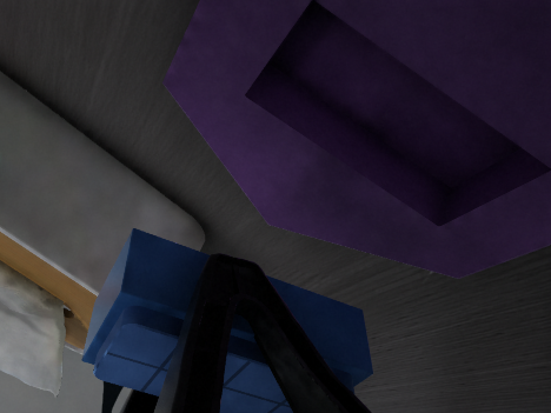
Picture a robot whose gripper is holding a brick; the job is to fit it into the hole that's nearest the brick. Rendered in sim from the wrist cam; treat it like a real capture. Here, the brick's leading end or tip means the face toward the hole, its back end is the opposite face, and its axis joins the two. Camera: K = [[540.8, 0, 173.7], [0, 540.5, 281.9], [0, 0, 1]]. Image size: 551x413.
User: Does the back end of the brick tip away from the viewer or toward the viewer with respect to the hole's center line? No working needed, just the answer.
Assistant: Toward

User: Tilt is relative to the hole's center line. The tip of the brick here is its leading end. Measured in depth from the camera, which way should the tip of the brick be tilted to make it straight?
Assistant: Toward the camera

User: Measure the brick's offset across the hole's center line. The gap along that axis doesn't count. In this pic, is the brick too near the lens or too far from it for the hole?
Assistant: Too far

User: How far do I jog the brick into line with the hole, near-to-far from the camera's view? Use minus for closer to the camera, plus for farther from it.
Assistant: -30.1 mm

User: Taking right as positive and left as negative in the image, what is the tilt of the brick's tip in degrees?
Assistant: -20°

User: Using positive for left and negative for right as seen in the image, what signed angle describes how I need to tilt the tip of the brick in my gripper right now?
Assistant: -20°

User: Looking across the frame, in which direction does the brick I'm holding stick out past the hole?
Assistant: To the left.

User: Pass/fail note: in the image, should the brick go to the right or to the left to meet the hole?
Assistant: To the right

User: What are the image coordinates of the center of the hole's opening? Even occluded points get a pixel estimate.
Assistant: (385, 129)

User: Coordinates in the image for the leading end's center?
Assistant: (225, 305)

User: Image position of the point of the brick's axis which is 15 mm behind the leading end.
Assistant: (224, 353)

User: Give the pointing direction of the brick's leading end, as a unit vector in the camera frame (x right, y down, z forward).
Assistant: [0.09, -0.76, 0.64]

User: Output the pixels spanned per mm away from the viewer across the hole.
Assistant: 3.2

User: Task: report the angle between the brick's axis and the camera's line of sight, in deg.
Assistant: 52°

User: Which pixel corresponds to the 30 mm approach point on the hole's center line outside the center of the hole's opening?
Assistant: (347, 223)

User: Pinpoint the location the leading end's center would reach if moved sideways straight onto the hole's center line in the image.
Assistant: (322, 285)

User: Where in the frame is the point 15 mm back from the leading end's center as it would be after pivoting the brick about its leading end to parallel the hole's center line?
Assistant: (202, 353)

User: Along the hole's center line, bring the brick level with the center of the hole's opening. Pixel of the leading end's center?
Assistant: (288, 176)
